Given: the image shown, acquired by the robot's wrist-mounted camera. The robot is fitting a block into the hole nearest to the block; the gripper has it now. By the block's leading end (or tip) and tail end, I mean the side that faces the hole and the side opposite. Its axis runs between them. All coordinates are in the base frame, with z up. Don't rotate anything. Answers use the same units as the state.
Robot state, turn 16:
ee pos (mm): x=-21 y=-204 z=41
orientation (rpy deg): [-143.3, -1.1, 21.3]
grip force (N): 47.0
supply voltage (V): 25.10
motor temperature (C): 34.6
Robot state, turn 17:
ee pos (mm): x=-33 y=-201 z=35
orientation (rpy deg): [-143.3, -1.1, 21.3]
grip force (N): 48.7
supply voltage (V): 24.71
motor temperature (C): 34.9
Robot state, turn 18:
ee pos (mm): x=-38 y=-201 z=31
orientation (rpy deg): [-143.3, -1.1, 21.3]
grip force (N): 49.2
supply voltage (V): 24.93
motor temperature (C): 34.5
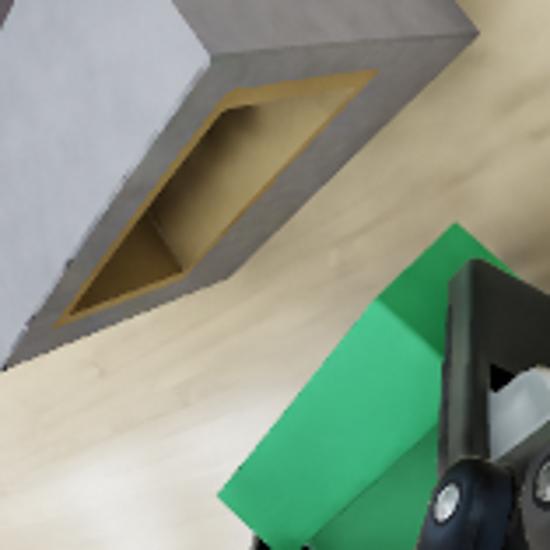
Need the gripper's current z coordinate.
31 mm
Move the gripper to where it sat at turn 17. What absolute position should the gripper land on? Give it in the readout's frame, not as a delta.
x=-33 y=-201 z=35
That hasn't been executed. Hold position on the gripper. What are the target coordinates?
x=-38 y=-201 z=31
